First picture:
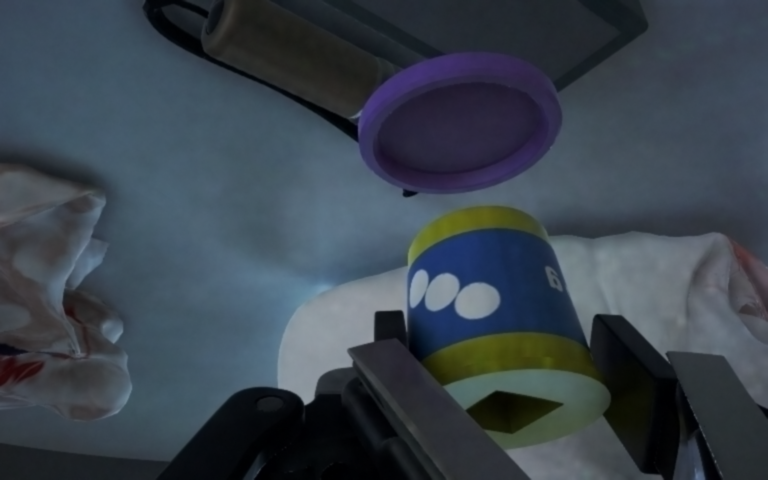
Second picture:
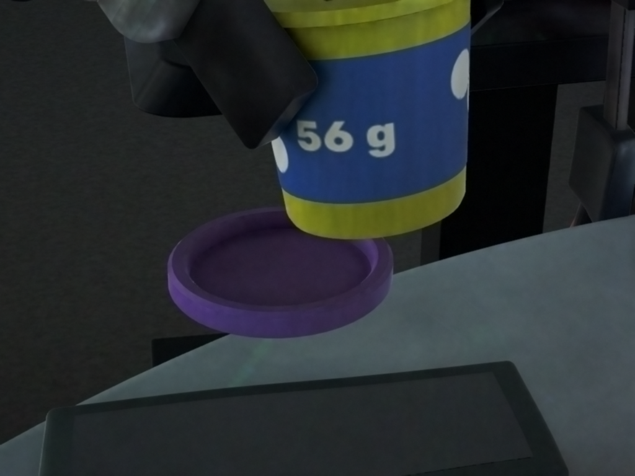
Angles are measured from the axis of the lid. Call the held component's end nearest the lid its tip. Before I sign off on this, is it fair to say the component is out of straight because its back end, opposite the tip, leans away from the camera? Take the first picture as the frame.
No
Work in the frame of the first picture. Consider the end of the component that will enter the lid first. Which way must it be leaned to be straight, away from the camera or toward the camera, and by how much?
Toward the camera, 8.6°
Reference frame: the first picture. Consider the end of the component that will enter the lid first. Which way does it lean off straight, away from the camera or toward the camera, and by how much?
Away from the camera, 8.6°
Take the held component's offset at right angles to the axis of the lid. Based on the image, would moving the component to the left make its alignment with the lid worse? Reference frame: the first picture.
No
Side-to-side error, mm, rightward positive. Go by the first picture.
0.7 mm
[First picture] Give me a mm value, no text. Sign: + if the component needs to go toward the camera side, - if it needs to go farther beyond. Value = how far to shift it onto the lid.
24.6
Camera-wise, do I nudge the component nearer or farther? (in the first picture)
nearer
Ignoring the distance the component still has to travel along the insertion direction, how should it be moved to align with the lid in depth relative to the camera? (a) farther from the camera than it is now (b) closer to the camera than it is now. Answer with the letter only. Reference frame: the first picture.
b
